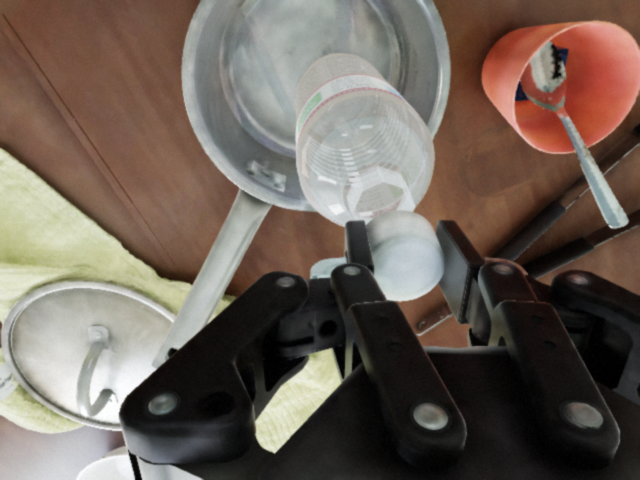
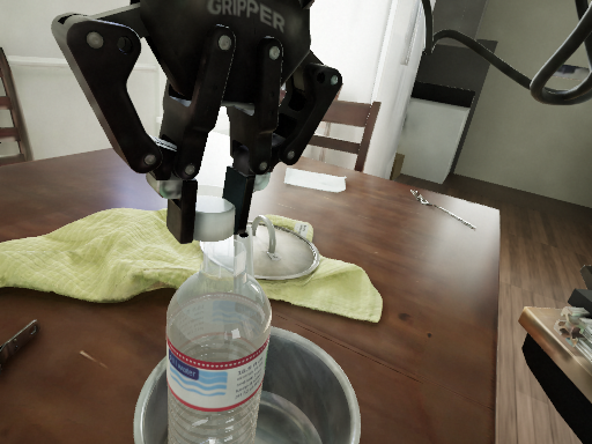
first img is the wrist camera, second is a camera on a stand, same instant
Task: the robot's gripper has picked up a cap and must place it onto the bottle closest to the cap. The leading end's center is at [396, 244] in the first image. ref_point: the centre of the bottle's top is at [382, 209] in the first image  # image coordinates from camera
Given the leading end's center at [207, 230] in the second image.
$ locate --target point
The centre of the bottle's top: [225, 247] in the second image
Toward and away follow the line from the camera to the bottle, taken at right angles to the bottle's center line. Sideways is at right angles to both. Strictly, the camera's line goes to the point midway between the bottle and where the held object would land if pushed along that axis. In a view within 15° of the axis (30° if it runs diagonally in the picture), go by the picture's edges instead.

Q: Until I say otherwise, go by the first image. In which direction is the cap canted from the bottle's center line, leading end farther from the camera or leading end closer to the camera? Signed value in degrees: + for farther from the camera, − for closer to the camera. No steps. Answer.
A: -1

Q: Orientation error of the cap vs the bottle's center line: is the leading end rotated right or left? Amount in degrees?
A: Right, 3 degrees

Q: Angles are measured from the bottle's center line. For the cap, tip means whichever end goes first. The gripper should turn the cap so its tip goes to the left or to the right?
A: So the tip goes to the left.

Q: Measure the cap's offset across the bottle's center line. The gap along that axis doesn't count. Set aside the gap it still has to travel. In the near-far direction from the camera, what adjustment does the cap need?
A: Move it nearer the camera.
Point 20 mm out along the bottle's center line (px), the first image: [392, 234]
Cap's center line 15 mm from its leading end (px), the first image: [402, 267]
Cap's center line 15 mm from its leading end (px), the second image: [209, 206]
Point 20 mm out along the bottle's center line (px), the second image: [227, 216]
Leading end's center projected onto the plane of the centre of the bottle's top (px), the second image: [207, 240]
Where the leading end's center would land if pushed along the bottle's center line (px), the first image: [393, 236]

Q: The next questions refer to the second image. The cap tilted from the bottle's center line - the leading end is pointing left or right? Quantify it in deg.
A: Left, 1 degree
